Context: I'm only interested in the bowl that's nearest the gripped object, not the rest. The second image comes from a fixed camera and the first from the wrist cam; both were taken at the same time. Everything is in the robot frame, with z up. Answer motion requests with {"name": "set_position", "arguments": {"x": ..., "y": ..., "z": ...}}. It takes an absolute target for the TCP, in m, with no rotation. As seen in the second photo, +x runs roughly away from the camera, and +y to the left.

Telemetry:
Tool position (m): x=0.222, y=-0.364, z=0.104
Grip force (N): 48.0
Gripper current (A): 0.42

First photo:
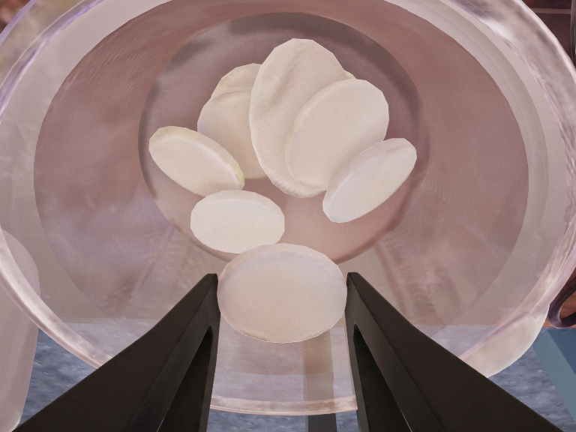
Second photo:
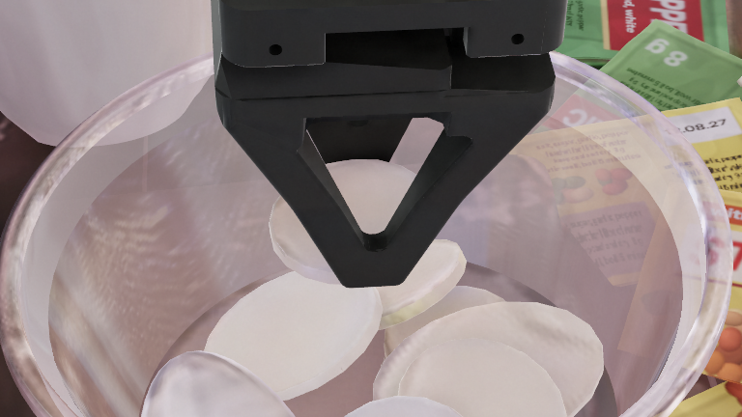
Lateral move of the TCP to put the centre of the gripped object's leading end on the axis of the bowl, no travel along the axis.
{"name": "set_position", "arguments": {"x": 0.223, "y": -0.365, "z": 0.104}}
